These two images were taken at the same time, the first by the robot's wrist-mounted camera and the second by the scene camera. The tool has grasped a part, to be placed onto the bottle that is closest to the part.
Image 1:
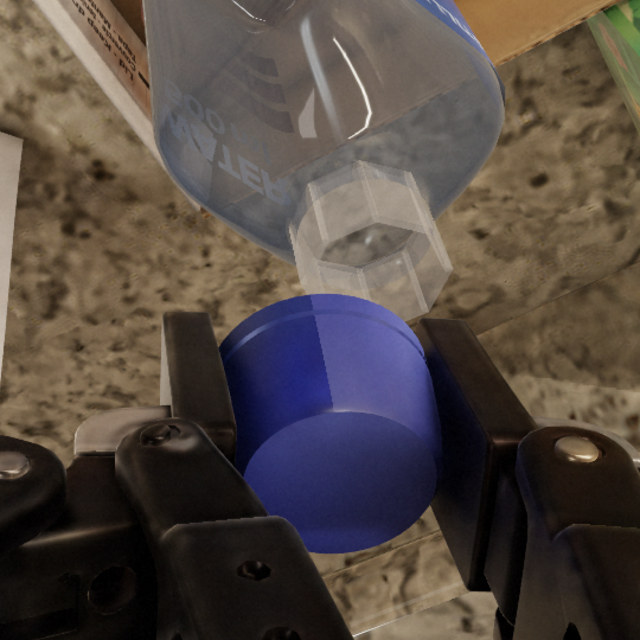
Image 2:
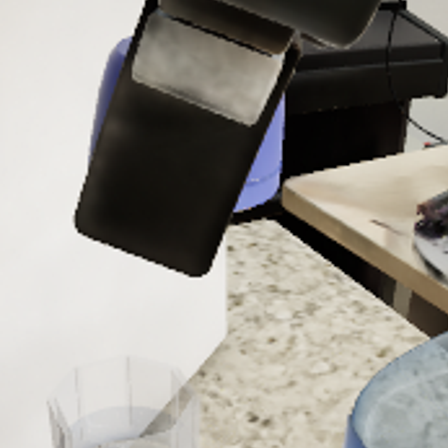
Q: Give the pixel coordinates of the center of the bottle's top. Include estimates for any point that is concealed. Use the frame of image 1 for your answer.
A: [376, 276]

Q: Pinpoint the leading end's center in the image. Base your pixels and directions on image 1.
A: [315, 378]

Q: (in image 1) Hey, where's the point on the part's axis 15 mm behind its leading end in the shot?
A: [331, 450]

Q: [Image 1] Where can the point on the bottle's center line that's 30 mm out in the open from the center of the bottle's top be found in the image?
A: [413, 399]

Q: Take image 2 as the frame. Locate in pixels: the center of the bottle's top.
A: [123, 398]

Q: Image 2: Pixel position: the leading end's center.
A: [182, 177]

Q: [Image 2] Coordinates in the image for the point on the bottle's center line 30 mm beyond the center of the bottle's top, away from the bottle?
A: [117, 240]

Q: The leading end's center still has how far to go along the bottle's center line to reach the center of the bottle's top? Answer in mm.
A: 33.9 mm

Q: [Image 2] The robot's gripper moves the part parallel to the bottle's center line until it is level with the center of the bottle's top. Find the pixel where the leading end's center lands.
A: [181, 348]

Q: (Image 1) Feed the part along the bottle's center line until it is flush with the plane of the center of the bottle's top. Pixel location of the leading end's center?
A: [287, 239]

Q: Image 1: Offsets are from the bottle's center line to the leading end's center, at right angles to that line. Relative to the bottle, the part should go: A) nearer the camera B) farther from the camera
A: B

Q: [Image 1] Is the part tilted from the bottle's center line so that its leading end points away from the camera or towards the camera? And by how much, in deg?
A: away, 4 degrees
